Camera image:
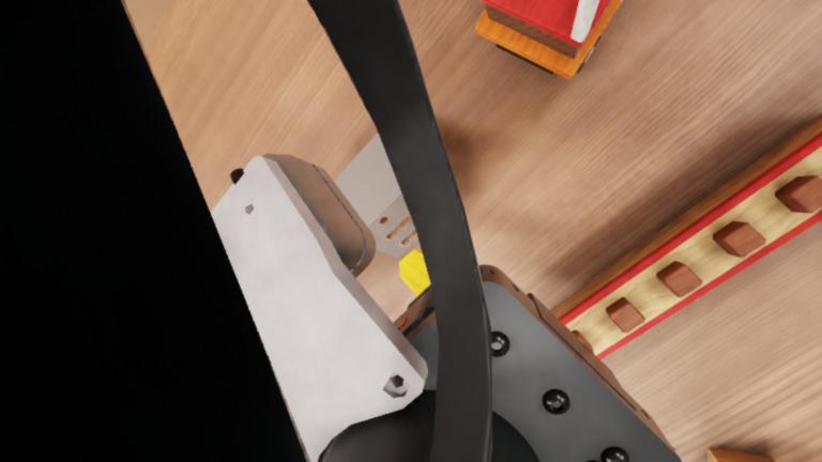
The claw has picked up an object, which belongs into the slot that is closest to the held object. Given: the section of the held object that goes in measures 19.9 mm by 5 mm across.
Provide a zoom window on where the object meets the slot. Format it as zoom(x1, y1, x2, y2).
zoom(340, 180, 460, 300)
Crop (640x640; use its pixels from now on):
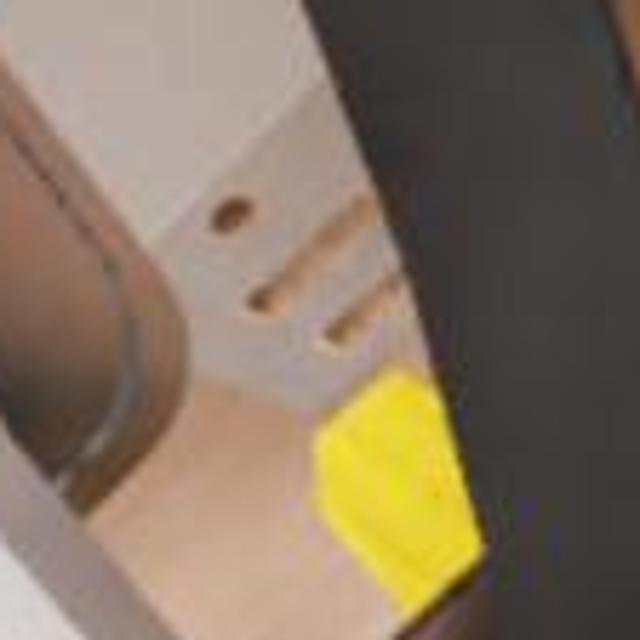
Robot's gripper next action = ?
Swing the object's tail end 5° left, pivoting on its leading end. Turn it 9° counterclockwise, as seen from its tail end. Shift the object 3.8 mm right. Then slide it straight in.
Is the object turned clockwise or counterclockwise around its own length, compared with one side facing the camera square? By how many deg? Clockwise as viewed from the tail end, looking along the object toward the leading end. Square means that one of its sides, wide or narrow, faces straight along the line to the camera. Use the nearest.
Counterclockwise, 12°
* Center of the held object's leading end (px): [359, 404]
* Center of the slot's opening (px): [315, 254]
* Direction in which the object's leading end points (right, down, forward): [-0.48, -0.67, 0.57]
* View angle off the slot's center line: 53°
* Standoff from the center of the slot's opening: 21.2 mm
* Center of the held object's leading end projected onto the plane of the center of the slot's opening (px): [287, 270]
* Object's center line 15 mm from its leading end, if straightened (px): [415, 509]
